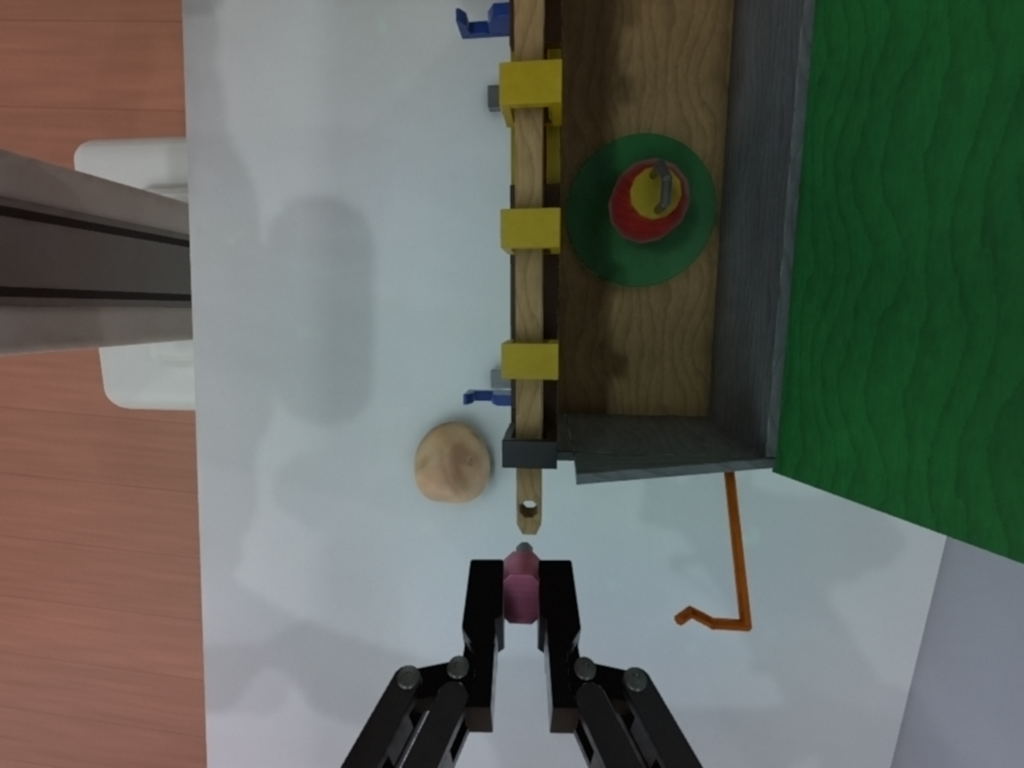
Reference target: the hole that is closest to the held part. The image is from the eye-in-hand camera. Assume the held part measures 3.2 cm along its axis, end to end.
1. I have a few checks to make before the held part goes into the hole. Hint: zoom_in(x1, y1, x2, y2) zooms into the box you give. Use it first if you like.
zoom_in(420, 470, 600, 650)
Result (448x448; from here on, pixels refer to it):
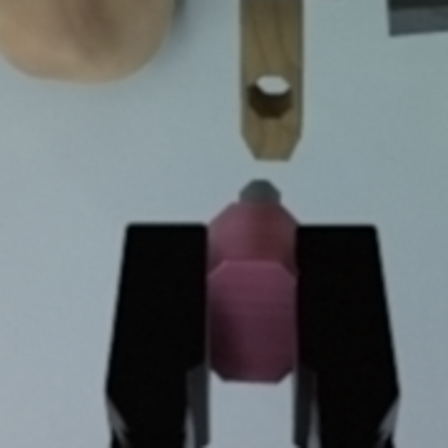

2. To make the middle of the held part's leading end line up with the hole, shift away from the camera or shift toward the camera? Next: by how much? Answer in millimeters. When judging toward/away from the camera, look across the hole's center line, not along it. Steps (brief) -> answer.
Leading end at [261, 186], hole at [270, 97]
Gap along the axis ≈ 26.9 mm
Pushed straight in, it lands at [274, 96]
Its miss has a component of 1.9 px toward the camera
Scale that way ≈ 6.5 px/mm
Offset = 1.9 / 6.5 = 0.3 mm
So: 0.3 mm away

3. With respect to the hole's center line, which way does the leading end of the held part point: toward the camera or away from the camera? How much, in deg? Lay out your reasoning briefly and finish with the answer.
Leading end at [261, 186]
30 mm back along its center line: [251, 312]
If it were straight, that would be at [238, 337]
The difference has a component of 26.7 px toward the camera
At about 9.35 px/mm, that's 26.7 / 9.35 = 2.9 mm
Its back end leans asin(2.9 / 30) = 6° that way, so its leading end points away from the camera
So: 6 deg away

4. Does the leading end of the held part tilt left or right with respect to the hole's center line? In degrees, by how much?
2 deg left
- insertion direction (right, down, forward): [0.10, -0.16, 0.98]
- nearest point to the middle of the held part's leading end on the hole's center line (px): [256, 188]
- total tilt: 6 deg
